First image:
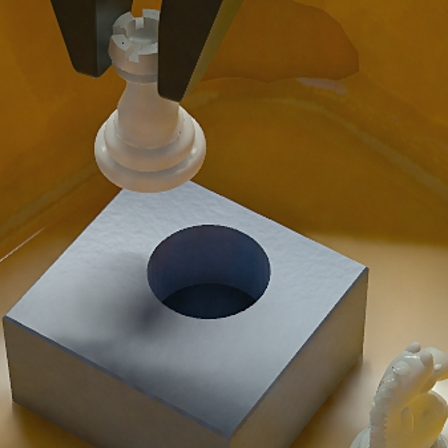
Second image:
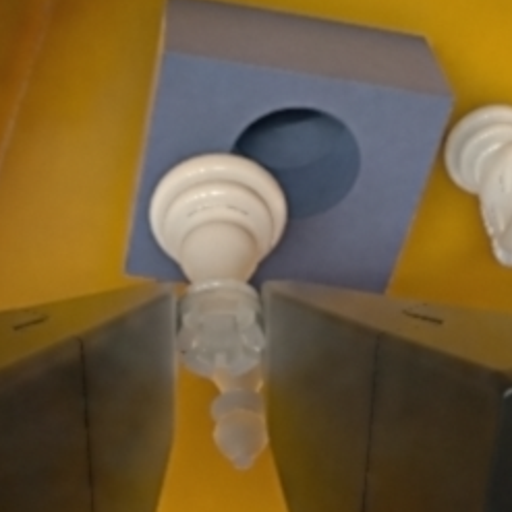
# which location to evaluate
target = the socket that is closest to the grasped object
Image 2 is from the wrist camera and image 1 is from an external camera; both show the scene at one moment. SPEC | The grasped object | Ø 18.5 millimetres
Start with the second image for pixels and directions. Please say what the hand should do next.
Shift the grasped object 11.9 mm right and 6.3 mm farther from the camera. Then slide it straight in.
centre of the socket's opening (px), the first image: (208, 271)
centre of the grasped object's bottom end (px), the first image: (150, 155)
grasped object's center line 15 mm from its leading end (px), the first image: (147, 91)
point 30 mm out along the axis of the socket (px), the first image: (207, 149)
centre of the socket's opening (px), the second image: (294, 165)
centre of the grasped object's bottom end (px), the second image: (217, 207)
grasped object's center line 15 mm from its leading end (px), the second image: (219, 275)
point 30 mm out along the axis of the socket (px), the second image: (313, 285)
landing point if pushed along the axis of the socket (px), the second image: (215, 138)
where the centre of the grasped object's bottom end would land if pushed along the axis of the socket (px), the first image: (153, 229)
